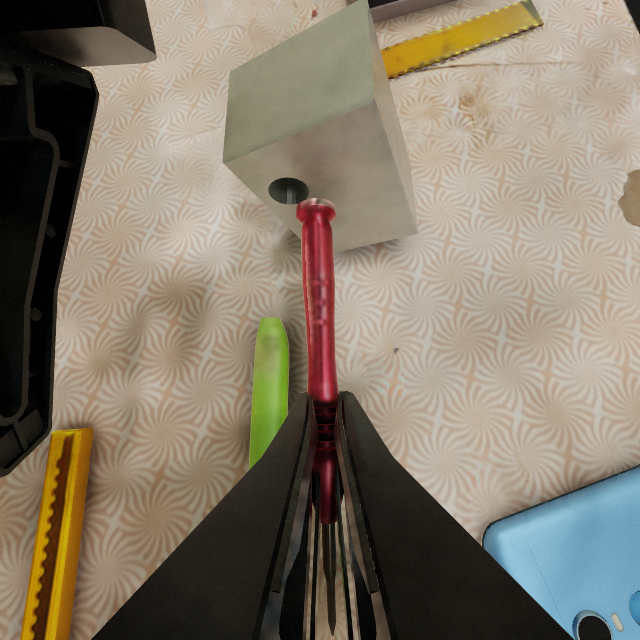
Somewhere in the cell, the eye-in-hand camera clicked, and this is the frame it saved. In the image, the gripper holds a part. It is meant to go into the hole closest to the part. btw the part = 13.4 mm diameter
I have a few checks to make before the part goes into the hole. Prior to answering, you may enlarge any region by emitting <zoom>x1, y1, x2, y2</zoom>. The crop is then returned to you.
<zoom>180, 130, 390, 340</zoom>
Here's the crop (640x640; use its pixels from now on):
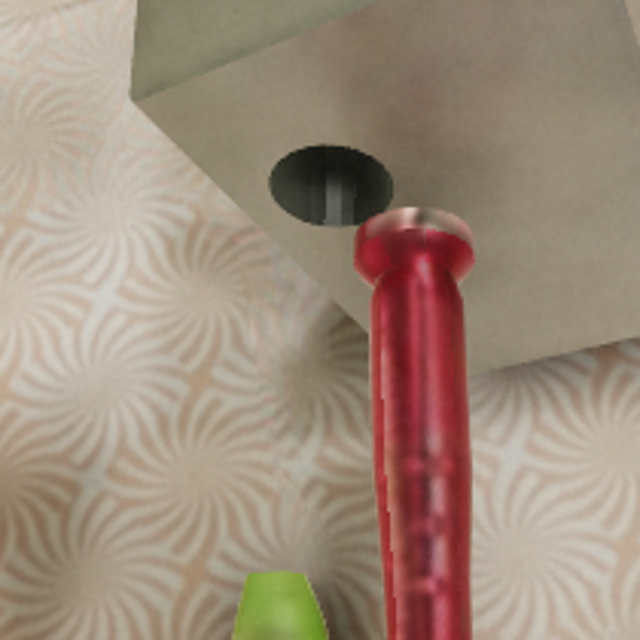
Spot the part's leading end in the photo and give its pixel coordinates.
(413, 235)
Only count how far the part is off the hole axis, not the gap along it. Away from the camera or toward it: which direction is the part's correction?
Away from the camera.
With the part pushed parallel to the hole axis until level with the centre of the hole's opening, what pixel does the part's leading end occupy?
(412, 173)
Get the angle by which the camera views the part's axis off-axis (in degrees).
57 degrees
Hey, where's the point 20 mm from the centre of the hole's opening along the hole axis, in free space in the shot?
(329, 342)
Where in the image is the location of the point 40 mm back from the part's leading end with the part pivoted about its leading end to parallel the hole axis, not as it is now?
(417, 578)
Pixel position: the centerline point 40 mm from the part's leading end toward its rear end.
(426, 583)
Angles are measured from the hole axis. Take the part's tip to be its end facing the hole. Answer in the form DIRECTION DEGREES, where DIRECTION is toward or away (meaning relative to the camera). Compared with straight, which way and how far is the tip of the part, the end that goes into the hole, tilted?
toward 3
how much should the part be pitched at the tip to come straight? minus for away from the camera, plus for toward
-3°
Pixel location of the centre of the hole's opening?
(331, 188)
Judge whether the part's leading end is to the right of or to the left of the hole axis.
right
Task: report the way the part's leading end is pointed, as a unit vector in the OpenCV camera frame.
[-0.04, -0.97, 0.23]
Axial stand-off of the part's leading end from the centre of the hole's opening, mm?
8.1 mm
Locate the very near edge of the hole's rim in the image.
(329, 144)
